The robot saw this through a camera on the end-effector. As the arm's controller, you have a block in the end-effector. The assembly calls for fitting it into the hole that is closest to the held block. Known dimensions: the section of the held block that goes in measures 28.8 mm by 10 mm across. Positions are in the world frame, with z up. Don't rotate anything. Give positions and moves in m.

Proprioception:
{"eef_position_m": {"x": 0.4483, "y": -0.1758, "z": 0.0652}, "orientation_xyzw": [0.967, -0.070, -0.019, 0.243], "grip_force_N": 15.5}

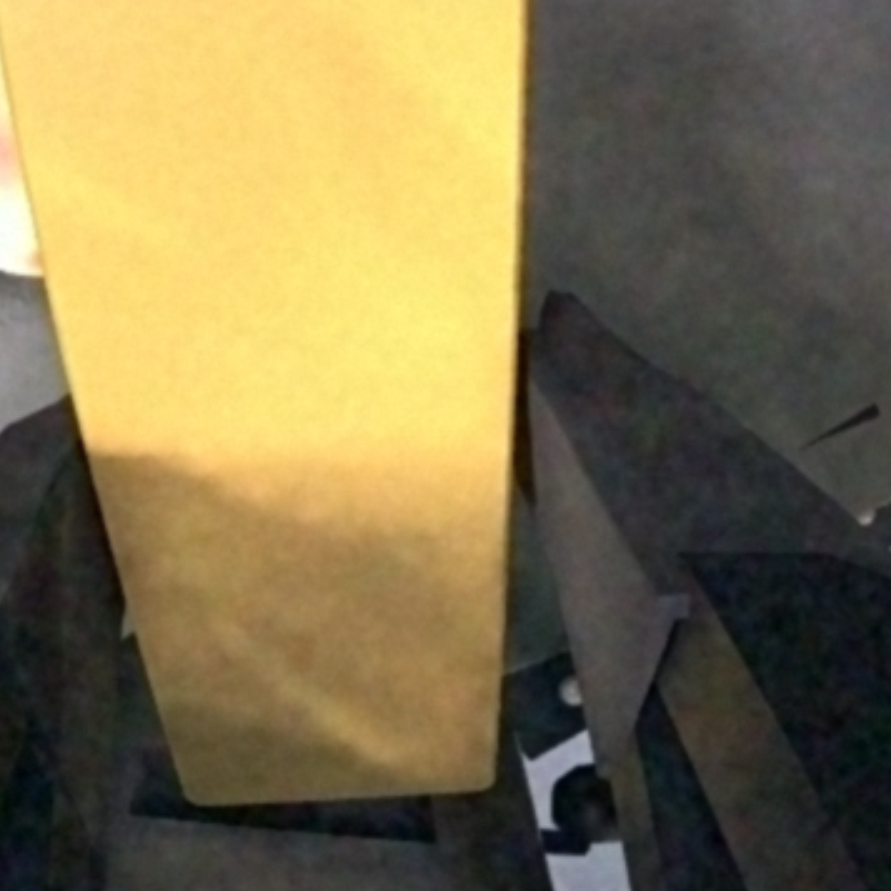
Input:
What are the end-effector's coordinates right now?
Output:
{"x": 0.4483, "y": -0.1758, "z": 0.0652}
